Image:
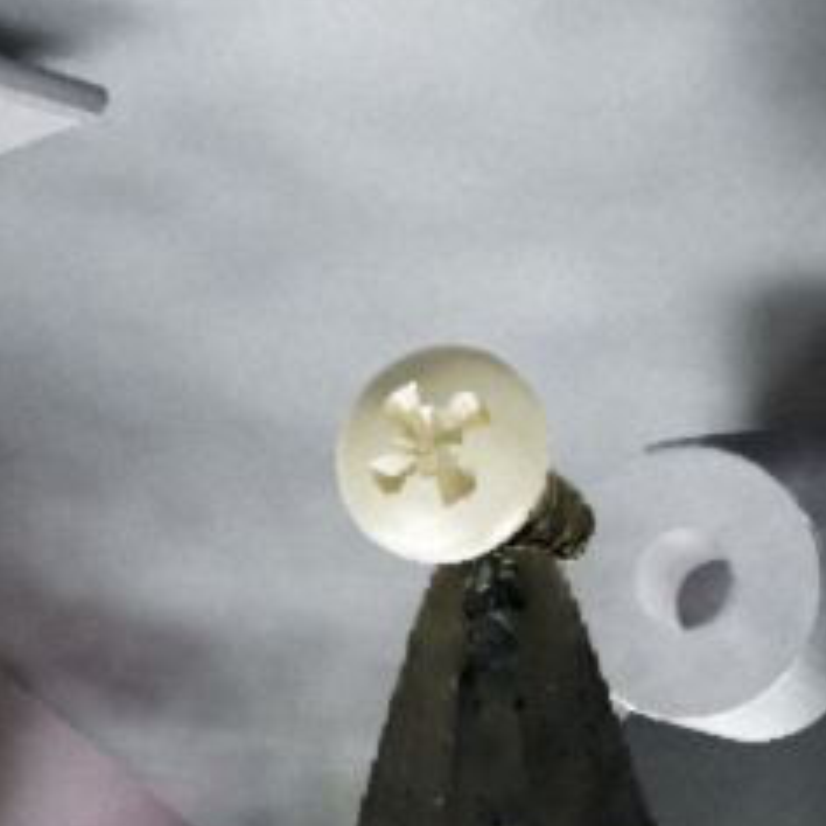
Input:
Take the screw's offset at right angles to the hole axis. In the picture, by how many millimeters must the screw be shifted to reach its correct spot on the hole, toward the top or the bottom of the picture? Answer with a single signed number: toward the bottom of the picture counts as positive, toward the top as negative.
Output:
+0.9 mm
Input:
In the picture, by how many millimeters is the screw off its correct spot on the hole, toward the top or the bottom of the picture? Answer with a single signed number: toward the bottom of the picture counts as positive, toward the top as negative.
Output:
-0.9 mm
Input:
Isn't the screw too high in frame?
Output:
Yes
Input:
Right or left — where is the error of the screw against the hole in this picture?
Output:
Left
